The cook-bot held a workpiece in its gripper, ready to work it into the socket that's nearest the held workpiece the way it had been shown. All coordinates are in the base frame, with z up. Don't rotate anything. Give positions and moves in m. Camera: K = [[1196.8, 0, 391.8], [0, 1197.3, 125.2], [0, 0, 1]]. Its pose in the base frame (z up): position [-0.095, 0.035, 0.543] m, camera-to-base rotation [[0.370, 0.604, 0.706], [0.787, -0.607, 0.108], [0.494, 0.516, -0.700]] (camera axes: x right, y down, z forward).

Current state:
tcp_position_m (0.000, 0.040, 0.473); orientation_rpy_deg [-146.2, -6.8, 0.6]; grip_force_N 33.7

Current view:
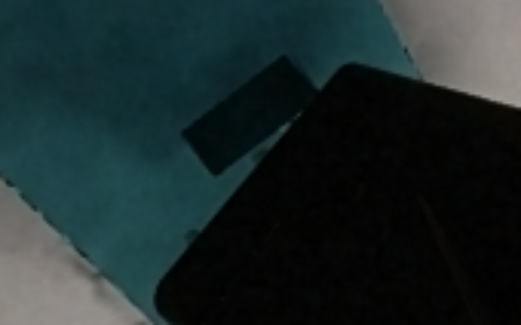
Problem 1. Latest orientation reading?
[-146.2, -6.8, 0.6]
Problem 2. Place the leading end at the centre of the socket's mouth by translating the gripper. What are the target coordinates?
(-0.002, 0.049, 0.465)
